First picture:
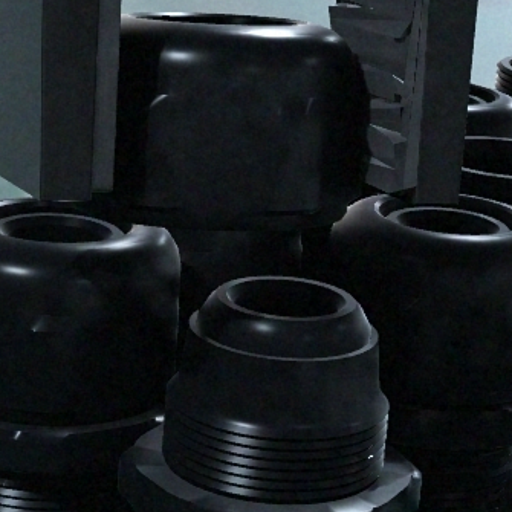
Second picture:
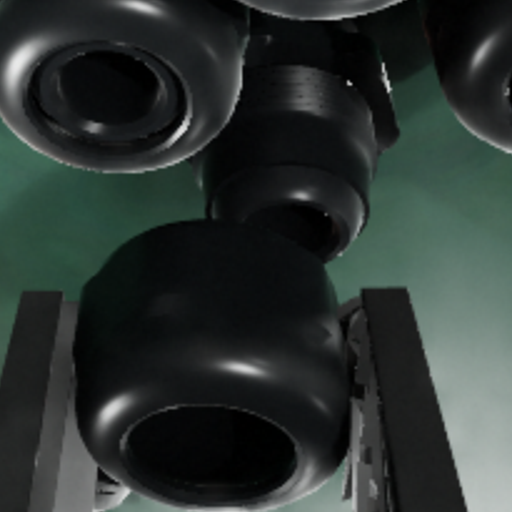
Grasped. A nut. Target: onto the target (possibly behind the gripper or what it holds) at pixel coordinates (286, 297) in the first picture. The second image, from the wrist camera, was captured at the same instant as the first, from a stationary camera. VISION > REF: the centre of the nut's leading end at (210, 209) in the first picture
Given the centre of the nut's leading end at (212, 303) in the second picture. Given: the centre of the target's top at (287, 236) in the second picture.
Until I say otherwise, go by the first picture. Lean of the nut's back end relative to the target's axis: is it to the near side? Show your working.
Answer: If it were straight, the nut would be seen about 74° from end-on
It's seen about 81° from end-on
Its back end leans 81 - 74 = 7° to the far side, so its leading end points to the near side
So: No
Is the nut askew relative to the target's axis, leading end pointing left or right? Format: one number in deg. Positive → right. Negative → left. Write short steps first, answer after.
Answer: Leading end at (210, 209)
20 mm back along its center line: (216, 66)
If it were straight, that would be at (220, 69)
The difference has a component of 5.3 px left
At about 7.3 px/mm, that's 5.3 / 7.3 = 0.7 mm
Its back end leans asin(0.7 / 20) = 2° that way, so its leading end points right
So: 2
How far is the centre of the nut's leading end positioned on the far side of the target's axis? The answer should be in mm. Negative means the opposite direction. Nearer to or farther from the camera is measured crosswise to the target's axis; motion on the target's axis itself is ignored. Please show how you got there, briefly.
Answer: The first picture: leading end at (210, 209), target at (286, 297)
The second picture: leading end at (212, 303), target at (287, 236)
Let g be the gap along the axis, d the offset away from the first picture's camera, and s the offset to the right in the first picture
s ≈ -11.7 mm
In the first picture it looks 11.3 mm out along the axis: 0.95 g + 0.31 d + 0.01 s = 11.3
In the second picture it looks 10.0 mm out along the axis: 0.81 g - 0.55 d + 0.22 s = 10.0
Solving: g = 13.2 mm, d = -3.5 mm
So: -3.5
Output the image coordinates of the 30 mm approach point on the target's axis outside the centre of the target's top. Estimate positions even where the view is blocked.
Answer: (304, 92)
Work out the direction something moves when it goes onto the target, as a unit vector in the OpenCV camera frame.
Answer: [-0.09, 0.96, 0.28]
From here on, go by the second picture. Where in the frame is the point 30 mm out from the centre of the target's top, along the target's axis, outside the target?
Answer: (297, 408)
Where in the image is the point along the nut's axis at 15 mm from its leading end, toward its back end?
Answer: (211, 385)
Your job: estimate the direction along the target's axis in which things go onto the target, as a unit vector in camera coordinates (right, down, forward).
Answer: [0.11, -0.70, 0.71]
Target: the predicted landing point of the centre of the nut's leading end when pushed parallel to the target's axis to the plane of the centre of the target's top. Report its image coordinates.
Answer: (213, 235)
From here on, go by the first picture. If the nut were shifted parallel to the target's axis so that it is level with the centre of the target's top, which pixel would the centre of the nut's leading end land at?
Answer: (203, 298)
